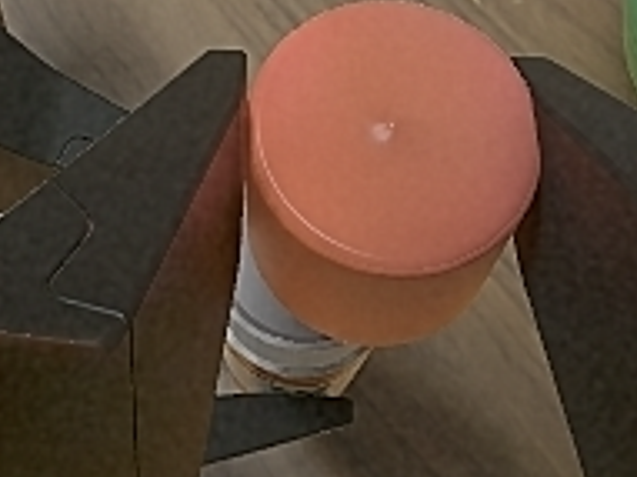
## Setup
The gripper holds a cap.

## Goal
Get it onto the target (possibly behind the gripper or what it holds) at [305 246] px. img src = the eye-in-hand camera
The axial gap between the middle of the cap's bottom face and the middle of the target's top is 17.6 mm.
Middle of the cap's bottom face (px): (370, 216)
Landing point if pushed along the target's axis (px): (358, 250)
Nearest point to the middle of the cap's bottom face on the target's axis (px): (310, 212)
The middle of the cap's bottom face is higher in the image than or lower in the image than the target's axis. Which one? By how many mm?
Lower, 0.4 mm
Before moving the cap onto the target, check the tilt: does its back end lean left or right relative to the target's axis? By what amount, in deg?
0°
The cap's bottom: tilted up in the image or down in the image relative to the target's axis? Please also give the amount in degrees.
Down, 6°
